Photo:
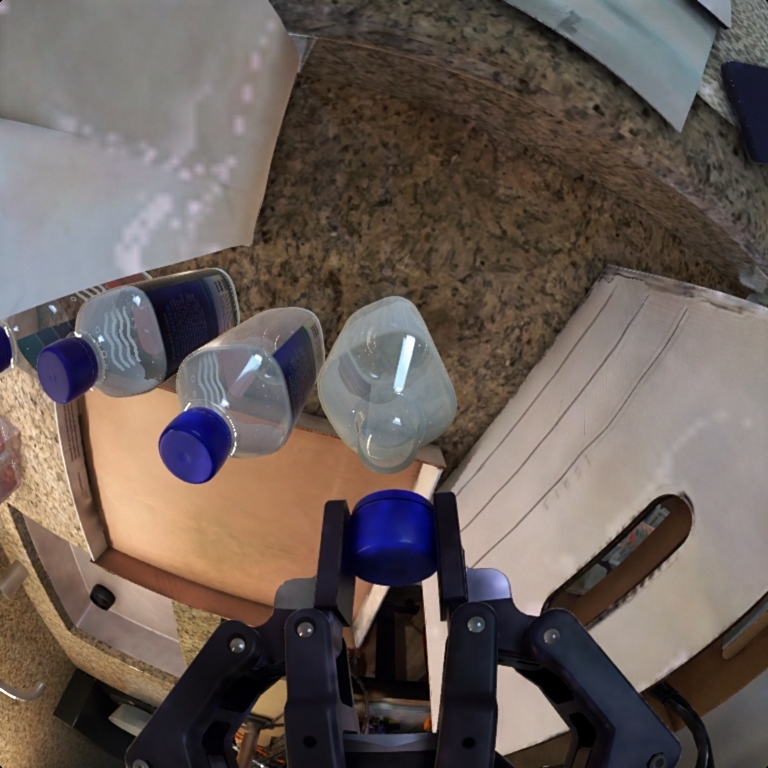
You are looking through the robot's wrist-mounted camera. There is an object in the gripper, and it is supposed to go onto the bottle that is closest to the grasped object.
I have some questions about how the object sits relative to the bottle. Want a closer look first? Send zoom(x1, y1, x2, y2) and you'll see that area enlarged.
zoom(280, 380, 490, 590)
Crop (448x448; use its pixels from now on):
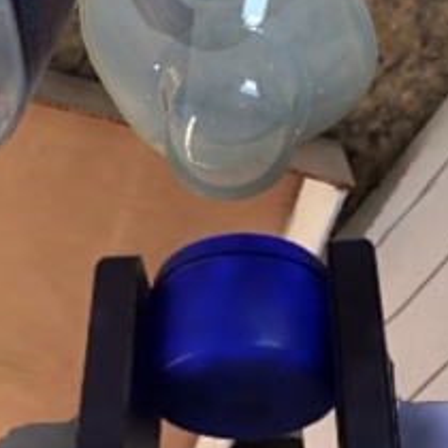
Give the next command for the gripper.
Tilt the object's tail end 13° toward the camera, pivoting on its leading end. Shift the object 2.1 mm left and 12.0 mm toward the camera. Then slide it straight on.
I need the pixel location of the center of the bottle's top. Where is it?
[229, 148]
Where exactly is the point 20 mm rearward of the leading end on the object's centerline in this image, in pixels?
[243, 393]
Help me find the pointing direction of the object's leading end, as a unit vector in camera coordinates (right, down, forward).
[0.01, -0.55, 0.83]
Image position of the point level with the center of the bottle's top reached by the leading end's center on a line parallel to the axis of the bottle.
[241, 203]
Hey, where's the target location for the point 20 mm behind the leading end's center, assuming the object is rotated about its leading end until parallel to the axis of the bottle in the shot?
[243, 376]
